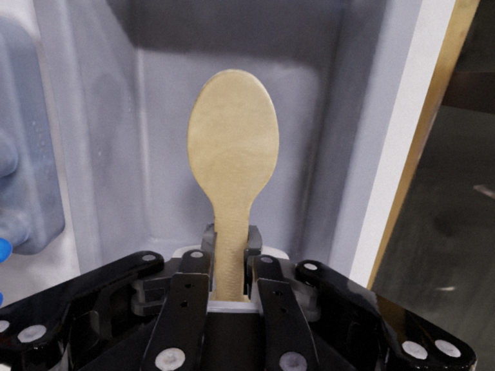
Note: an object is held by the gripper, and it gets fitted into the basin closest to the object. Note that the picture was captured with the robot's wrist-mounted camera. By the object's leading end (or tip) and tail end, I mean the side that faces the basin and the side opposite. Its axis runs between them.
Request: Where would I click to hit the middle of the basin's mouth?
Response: [215, 164]
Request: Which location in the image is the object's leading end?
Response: [234, 222]
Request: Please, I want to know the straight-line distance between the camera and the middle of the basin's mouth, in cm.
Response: 16.7 cm
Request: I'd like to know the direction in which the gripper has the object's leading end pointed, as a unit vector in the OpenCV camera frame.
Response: [-0.01, -0.54, 0.84]
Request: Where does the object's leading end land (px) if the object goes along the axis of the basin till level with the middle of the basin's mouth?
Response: [237, 206]
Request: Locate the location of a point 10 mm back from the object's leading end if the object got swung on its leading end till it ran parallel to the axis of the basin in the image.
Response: [233, 232]
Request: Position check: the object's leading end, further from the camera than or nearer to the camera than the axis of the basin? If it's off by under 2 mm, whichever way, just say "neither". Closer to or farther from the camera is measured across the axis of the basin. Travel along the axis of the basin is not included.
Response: further
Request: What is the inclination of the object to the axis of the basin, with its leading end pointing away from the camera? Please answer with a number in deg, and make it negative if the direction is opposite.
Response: -9.4
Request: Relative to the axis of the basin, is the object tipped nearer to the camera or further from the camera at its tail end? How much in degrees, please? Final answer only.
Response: further, 9.4°
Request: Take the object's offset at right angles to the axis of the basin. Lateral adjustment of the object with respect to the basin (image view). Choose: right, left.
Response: Left
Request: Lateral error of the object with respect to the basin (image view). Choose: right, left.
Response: Right
